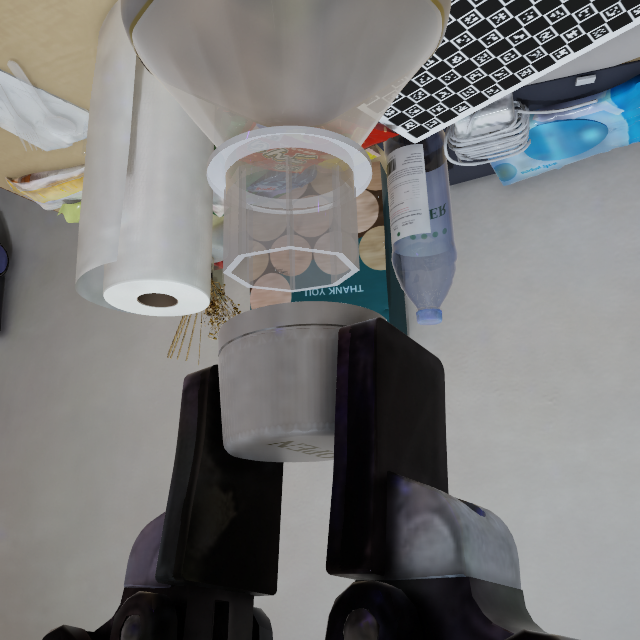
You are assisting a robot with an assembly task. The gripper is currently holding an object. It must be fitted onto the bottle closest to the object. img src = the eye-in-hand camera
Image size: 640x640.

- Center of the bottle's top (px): (291, 271)
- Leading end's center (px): (304, 333)
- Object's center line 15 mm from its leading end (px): (307, 414)
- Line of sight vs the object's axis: 71°
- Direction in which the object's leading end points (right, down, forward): [-0.05, -0.94, 0.34]
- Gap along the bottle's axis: 12.8 mm
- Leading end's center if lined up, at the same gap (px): (292, 336)
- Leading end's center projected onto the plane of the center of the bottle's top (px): (302, 266)

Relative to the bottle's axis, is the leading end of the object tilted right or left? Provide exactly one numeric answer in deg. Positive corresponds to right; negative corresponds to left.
-1

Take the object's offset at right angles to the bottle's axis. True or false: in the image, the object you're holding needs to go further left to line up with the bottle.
True

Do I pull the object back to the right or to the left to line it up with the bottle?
left

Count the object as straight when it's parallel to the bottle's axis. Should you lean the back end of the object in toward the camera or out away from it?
away

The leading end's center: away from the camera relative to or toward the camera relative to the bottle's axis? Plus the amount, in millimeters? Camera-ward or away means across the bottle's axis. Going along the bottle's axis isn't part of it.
Toward, 2.3 mm
